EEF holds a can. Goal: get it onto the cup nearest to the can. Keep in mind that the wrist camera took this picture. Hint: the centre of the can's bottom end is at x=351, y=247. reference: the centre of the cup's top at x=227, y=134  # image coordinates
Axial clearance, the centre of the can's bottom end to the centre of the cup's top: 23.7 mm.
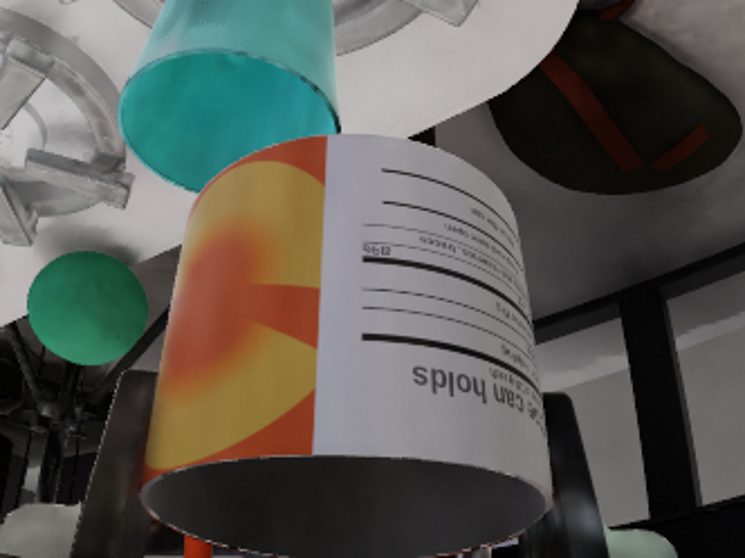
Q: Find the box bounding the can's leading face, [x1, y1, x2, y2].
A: [187, 129, 516, 329]

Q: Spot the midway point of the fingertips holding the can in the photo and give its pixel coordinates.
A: x=348, y=395

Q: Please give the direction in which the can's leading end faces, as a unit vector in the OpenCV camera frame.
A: [0.05, -0.72, 0.69]

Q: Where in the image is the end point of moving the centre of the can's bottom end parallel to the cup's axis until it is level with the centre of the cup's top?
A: x=354, y=154

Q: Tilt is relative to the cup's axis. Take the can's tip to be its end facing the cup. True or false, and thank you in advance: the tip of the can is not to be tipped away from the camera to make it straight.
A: True

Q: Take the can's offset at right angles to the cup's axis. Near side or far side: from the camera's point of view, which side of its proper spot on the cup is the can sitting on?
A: Far side

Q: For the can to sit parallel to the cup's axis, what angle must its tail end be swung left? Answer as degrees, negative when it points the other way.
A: 0

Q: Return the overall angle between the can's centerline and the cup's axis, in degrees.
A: 4°
